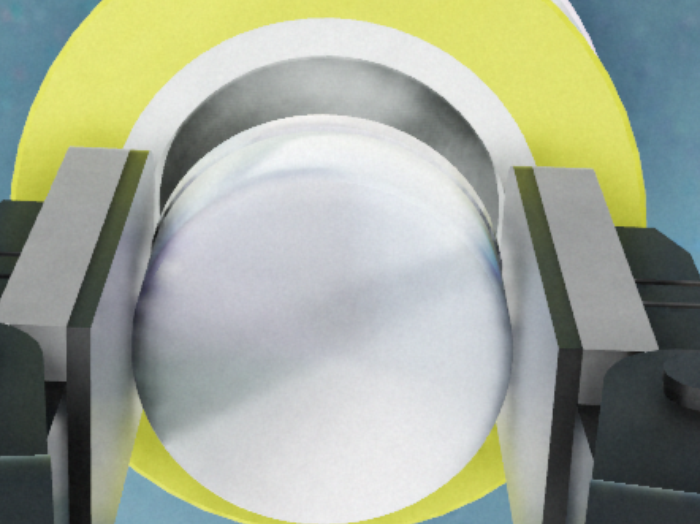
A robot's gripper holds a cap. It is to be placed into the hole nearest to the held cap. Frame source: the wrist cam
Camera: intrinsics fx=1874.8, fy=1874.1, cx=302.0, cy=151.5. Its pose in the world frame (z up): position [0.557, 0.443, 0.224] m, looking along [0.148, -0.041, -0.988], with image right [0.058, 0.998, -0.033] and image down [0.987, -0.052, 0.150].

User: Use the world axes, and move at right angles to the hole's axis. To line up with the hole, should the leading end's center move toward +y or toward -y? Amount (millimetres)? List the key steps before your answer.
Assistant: Move to the right ≈ 0.0 mm, along [0.06, 1.00, 0.00]
Move toward the bottom of the picture ≈ -3.2 mm, along [1.00, -0.06, 0.00]
y: 0.0 × 1.0 + -3.2 × -0.06 = 0.2 mm
=> +y, 0.2 mm

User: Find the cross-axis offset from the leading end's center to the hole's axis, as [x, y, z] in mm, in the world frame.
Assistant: [-3.2, 0.2, 0.0]

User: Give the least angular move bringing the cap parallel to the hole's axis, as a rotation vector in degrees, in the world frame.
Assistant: [-1, -8, 0]

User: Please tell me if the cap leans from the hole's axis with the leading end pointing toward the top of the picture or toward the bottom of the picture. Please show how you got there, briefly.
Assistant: Leading end at (325, 272)
10 mm back along its center line: (323, 315)
If it were straight, that would be at (323, 298)
The difference has a component of 16.8 px toward the bottom of the picture
At about 11.88 px/mm, that's 16.8 / 11.88 = 1.4 mm
Its back end leans asin(1.4 / 10) = 8° that way, so its leading end points toward the top of the picture
=> Up

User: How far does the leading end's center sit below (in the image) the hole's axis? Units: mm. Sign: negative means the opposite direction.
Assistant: 3.2

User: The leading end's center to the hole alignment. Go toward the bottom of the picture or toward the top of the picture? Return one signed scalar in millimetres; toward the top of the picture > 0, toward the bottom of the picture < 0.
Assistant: 3.2

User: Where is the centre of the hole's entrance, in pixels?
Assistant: (326, 231)

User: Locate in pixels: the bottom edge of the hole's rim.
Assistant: (325, 407)

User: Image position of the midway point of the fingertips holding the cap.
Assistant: (324, 295)

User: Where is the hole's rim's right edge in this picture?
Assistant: (508, 232)

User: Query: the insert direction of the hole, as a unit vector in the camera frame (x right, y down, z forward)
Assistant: [0.03, -0.15, 0.99]

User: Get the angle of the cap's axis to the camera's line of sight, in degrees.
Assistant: 21°

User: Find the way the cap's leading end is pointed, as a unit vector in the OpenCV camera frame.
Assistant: [0.03, -0.29, 0.96]

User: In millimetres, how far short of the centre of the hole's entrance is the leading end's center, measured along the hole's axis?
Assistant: Hard to tell when looking along the axis: about 0 to 8 mm. A look from the side would help.

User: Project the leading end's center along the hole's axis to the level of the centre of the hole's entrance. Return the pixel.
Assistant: (326, 267)

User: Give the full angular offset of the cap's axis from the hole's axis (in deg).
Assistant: 8°

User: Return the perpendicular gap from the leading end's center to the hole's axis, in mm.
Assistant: 3.2 mm
